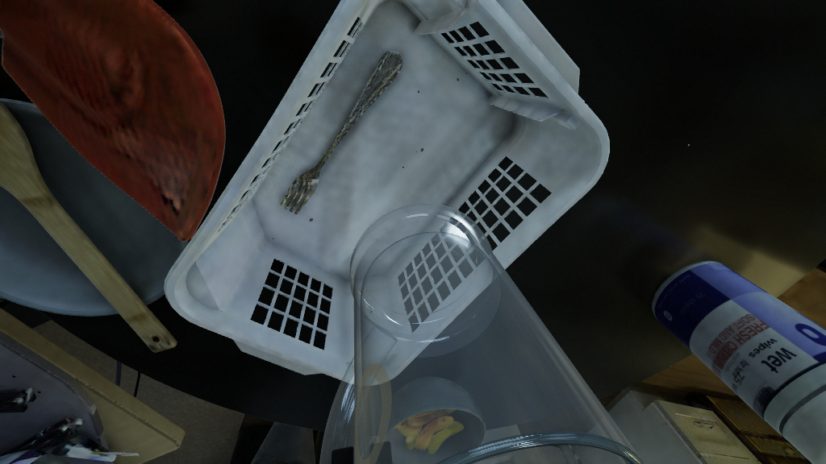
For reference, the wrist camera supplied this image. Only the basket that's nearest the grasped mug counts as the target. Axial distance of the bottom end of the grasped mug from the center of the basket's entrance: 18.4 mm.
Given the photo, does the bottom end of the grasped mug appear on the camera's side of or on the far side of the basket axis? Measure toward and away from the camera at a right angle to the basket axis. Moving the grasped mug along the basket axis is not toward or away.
Far side
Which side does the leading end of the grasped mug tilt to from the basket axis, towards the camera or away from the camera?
Away
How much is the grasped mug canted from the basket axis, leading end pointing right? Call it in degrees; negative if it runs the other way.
-1
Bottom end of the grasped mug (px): [420, 267]
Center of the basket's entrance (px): [387, 231]
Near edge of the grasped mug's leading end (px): [407, 204]
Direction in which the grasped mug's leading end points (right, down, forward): [-0.15, -0.43, 0.89]
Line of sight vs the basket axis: 30 deg
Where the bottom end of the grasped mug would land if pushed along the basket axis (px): [416, 252]
